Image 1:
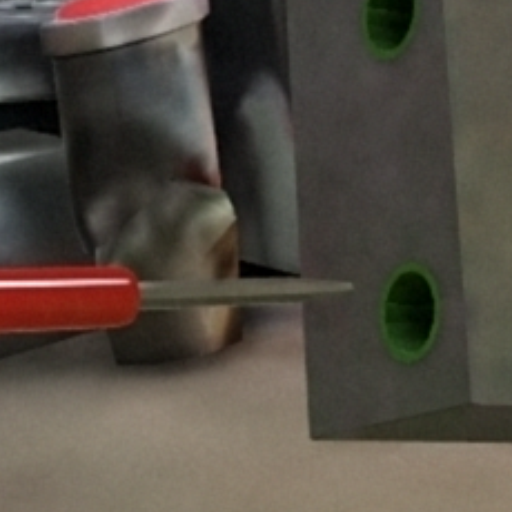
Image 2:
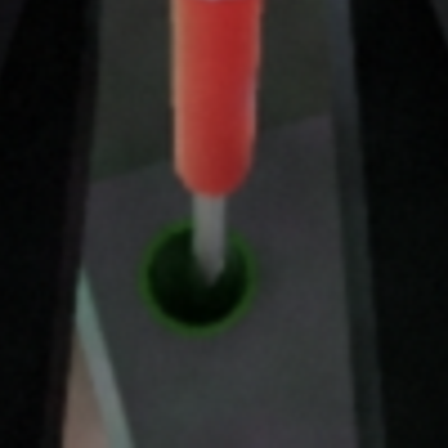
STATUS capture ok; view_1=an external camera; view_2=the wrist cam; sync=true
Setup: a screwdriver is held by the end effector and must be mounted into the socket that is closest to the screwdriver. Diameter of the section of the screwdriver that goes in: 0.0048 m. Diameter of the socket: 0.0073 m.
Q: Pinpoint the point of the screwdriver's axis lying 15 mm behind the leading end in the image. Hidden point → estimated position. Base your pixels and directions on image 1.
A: (201, 293)
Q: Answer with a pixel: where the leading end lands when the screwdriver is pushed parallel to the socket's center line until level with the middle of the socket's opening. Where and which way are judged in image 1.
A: (406, 292)
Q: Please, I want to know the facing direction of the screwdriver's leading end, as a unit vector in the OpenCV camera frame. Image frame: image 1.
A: [0.78, 0.01, 0.62]
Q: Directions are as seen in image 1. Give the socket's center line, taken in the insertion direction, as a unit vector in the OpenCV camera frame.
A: [0.79, 0.09, 0.61]
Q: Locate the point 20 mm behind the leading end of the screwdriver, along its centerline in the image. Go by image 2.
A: (212, 175)
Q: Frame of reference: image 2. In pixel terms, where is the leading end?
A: (210, 278)
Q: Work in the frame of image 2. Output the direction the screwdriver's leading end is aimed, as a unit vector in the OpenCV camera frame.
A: [-0.05, 0.52, 0.85]
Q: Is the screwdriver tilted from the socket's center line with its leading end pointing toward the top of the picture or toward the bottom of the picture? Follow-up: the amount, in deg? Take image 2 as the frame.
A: down, 5 deg
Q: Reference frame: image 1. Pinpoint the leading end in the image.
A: (349, 288)
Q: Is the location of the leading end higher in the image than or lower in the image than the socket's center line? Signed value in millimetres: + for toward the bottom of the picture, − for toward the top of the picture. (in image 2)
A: 1.7
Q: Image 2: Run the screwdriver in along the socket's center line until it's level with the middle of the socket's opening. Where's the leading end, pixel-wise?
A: (208, 299)
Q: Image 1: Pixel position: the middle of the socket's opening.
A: (409, 312)
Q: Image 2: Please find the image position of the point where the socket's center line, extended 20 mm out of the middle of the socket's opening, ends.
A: (204, 200)
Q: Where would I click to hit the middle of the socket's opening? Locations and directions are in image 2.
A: (198, 276)
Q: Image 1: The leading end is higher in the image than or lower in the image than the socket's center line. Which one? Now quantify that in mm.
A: higher, 1.7 mm
